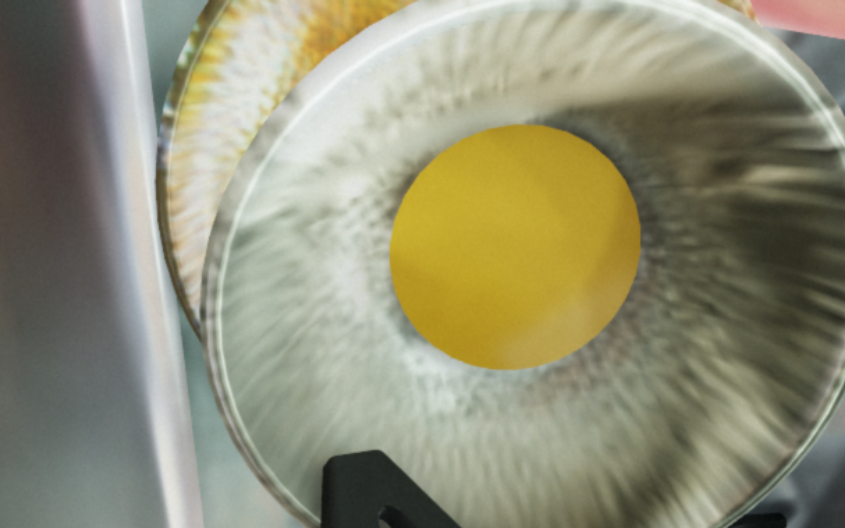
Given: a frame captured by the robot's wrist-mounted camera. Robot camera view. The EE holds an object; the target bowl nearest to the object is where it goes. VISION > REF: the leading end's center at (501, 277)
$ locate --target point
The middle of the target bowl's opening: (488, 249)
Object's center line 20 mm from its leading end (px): (513, 304)
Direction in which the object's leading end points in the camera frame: [-0.03, -0.42, 0.91]
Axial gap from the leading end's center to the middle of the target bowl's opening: 15.0 mm
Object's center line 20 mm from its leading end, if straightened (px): (522, 310)
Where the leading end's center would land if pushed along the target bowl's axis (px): (488, 257)
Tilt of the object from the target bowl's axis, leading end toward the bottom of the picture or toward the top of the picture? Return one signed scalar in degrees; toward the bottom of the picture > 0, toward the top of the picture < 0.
4
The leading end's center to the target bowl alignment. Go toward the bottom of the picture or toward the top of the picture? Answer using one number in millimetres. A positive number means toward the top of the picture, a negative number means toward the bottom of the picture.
2.4
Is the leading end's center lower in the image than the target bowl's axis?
Yes
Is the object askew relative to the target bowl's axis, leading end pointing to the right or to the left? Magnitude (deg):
Right, 6 degrees
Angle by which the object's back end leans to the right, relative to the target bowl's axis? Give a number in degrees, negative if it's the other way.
-6
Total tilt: 8 degrees
